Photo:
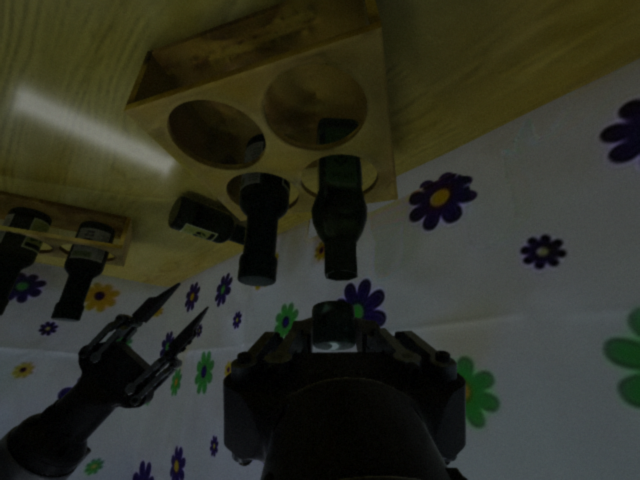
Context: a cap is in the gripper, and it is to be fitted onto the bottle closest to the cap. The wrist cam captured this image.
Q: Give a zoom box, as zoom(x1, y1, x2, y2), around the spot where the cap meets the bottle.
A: zoom(280, 220, 400, 340)
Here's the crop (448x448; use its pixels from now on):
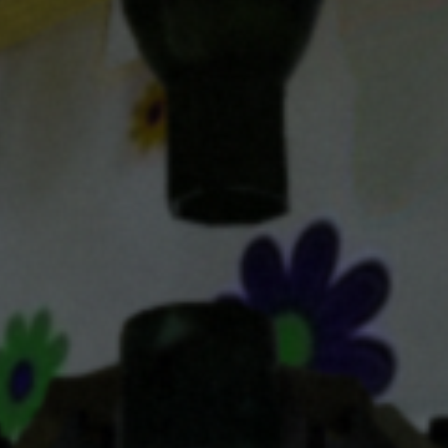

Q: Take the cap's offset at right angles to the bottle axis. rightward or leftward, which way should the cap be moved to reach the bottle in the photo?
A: rightward

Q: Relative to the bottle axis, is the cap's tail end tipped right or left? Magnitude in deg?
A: 0°

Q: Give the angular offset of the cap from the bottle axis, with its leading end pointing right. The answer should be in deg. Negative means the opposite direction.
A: 0

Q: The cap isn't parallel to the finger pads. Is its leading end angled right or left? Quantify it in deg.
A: 0°

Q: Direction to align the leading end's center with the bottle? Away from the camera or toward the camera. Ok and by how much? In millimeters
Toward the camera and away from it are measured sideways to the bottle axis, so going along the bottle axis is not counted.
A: Can't tell exactly from this view: somewhere between 10.0 mm toward and 1.0 mm away. A closer look or another angle would help.

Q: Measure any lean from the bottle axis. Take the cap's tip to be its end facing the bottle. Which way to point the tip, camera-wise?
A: Toward the camera.

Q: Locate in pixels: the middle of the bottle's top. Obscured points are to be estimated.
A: x=229, y=208

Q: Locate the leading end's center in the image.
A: x=198, y=324

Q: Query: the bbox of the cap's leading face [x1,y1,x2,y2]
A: [121, 296, 275, 348]

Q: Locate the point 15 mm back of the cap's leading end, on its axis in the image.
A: x=200, y=398

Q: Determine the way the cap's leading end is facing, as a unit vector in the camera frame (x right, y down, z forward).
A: [0.00, -0.85, 0.53]

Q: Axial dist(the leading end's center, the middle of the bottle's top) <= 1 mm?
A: no

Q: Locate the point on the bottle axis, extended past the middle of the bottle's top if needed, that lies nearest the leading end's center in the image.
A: x=232, y=316

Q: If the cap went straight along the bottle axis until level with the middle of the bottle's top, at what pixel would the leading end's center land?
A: x=196, y=218
